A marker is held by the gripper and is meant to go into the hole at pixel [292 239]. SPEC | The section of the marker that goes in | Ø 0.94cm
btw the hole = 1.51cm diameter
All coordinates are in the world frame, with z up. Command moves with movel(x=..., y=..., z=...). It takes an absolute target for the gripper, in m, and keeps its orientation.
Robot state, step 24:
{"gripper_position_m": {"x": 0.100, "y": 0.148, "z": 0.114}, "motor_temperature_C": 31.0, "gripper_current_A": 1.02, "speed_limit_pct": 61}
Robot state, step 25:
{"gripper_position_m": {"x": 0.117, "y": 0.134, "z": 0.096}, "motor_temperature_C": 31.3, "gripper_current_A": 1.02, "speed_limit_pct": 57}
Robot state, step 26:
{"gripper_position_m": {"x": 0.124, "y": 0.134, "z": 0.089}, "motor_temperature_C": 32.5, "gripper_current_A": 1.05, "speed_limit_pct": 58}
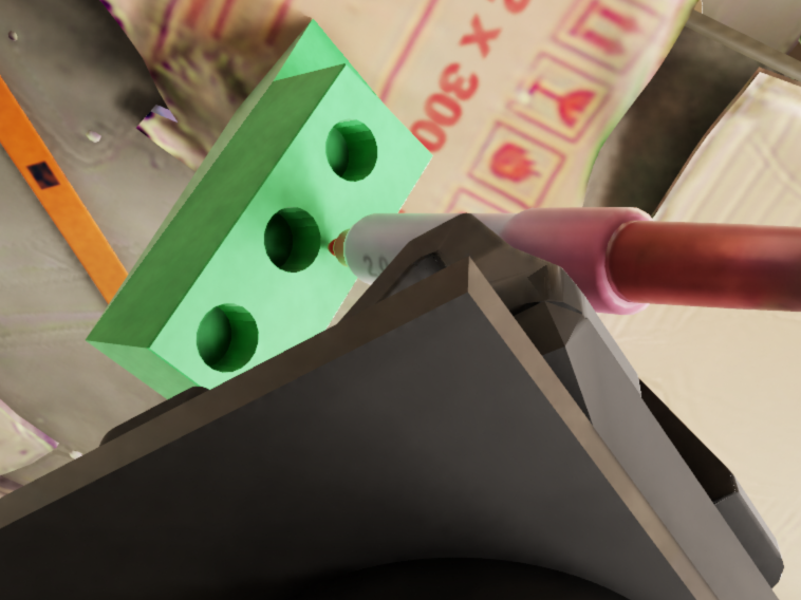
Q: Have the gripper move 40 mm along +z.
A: movel(x=0.124, y=0.134, z=0.129)
